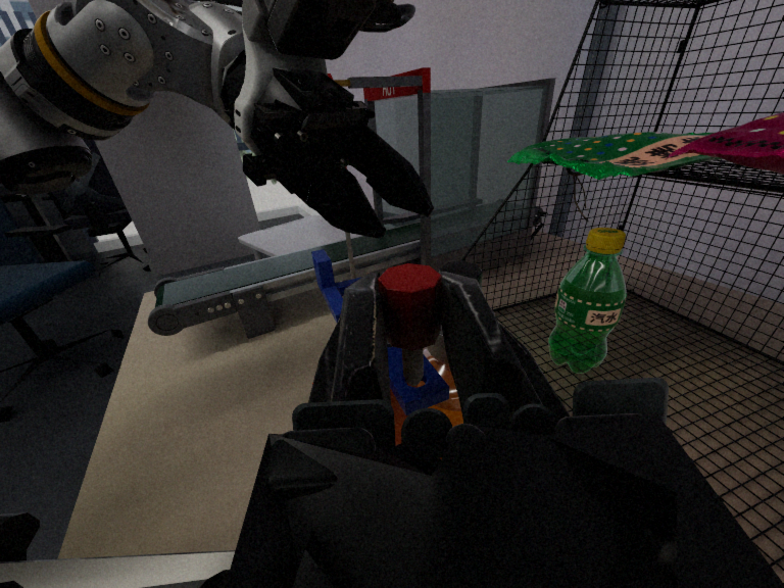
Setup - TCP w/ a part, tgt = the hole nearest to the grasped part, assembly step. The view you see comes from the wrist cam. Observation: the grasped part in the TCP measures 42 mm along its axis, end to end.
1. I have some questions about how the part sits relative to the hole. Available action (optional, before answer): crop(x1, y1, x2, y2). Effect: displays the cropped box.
crop(330, 290, 500, 460)
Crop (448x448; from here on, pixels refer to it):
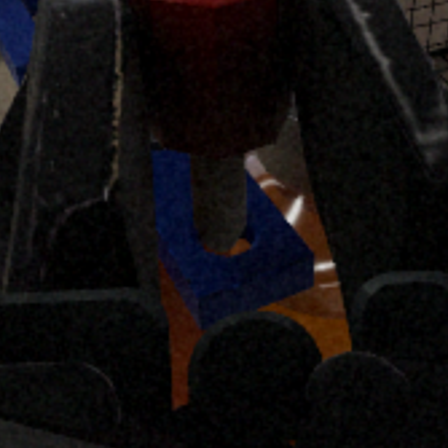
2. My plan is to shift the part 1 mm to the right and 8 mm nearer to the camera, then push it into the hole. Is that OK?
No. That move goes the wrong way. Move the part 1 mm to the right and 8 mm further from the camera. Then guide it straight in.
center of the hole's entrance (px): (226, 229)
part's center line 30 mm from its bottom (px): (213, 55)
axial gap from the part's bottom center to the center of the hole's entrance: 5 mm
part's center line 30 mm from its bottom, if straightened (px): (212, 54)
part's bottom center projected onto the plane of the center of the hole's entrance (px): (221, 269)
